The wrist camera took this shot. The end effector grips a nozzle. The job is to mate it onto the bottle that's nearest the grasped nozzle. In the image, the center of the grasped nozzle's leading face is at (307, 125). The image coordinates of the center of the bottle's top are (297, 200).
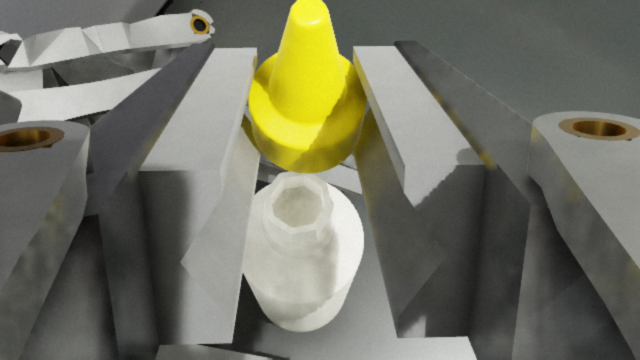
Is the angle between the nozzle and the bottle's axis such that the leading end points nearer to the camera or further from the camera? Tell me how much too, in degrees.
Nearer, 4.6 degrees
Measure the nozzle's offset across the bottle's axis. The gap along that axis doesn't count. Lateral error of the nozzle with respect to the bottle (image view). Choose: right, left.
Right
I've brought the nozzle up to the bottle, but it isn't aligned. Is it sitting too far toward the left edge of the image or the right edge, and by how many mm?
The right edge, 2.0 mm
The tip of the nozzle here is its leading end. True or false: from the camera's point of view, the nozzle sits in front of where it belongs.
False
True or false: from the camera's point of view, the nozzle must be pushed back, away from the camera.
False
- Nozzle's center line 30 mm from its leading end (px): (309, 27)
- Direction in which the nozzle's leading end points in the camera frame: [-0.03, 0.38, 0.92]
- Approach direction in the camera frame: [-0.02, 0.31, 0.95]
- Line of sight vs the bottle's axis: 16.0 degrees
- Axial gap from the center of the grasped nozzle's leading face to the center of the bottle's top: 29.7 mm
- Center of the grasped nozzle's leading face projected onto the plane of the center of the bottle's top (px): (306, 175)
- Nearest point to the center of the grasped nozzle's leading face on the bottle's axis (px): (296, 155)
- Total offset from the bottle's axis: 6.2 mm
